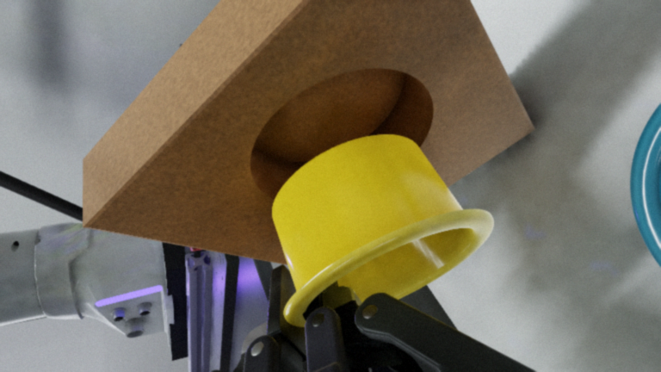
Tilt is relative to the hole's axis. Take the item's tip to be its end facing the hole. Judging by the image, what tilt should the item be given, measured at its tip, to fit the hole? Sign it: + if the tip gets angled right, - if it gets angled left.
2°

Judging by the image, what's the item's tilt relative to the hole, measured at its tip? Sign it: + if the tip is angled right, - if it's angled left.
-2°

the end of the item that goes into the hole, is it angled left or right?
left

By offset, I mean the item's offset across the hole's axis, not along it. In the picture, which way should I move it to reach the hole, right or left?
right

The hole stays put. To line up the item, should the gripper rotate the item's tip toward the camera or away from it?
Rotate the tip 4° away from the camera.

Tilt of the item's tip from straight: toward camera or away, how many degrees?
Toward, 4°

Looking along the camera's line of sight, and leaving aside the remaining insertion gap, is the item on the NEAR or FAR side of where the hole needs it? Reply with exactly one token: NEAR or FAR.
FAR
